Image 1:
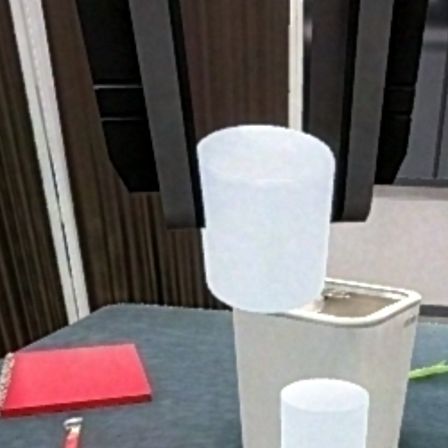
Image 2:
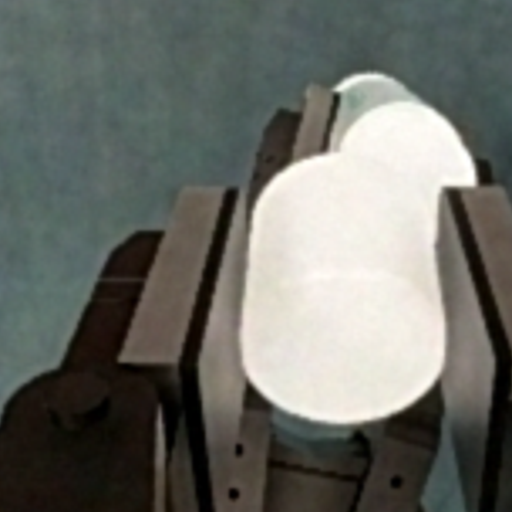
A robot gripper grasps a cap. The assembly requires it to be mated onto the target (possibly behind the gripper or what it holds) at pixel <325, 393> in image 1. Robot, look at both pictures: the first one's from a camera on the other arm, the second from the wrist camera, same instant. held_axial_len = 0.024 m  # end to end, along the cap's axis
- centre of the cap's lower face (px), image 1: [266, 278]

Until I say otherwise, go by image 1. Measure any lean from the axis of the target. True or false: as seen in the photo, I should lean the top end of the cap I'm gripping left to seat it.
True
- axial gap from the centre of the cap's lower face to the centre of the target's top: 25.7 mm

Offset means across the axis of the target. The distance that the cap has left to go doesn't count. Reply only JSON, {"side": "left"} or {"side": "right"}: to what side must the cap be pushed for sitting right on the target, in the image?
{"side": "right"}

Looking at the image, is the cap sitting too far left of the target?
Yes
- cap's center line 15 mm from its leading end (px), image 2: [342, 303]
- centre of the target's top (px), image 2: [414, 186]
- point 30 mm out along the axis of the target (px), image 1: [329, 255]
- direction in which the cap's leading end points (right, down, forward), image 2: [-0.03, -0.60, 0.80]
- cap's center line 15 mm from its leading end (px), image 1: [265, 204]
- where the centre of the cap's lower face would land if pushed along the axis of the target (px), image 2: [331, 189]
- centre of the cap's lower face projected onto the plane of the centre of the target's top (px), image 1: [268, 397]
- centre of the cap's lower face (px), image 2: [341, 229]
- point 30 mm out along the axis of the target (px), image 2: [445, 234]

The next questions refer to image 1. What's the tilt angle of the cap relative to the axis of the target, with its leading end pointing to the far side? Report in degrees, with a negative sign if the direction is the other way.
21.0

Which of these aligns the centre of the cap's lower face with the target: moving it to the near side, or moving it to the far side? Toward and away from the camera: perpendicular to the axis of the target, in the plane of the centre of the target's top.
far side
